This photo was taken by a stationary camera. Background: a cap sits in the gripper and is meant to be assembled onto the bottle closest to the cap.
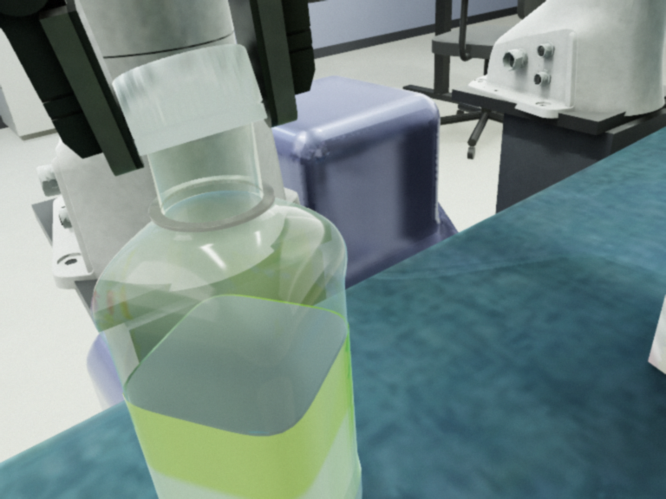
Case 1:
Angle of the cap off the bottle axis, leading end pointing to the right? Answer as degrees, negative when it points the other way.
8.4
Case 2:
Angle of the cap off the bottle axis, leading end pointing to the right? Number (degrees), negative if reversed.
8.4
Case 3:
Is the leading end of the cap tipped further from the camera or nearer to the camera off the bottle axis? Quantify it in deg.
nearer, 17.1 degrees
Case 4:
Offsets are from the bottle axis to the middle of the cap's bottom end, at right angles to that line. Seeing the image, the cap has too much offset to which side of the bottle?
The right
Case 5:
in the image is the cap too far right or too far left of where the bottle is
too far right
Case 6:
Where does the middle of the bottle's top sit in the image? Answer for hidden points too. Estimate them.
[212, 198]
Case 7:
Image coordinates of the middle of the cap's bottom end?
[204, 136]
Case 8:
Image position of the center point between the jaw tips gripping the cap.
[194, 107]
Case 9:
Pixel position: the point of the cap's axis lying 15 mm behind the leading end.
[182, 74]
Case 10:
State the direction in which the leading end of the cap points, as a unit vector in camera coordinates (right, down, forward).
[0.28, 0.93, 0.25]
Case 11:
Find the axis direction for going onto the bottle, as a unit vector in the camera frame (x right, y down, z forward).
[0.07, 0.87, 0.50]
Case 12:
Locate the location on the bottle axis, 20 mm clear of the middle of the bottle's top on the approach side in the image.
[197, 122]
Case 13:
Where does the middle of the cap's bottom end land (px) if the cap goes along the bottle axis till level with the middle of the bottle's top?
[215, 198]
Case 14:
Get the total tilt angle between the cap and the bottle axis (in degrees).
19.0 degrees
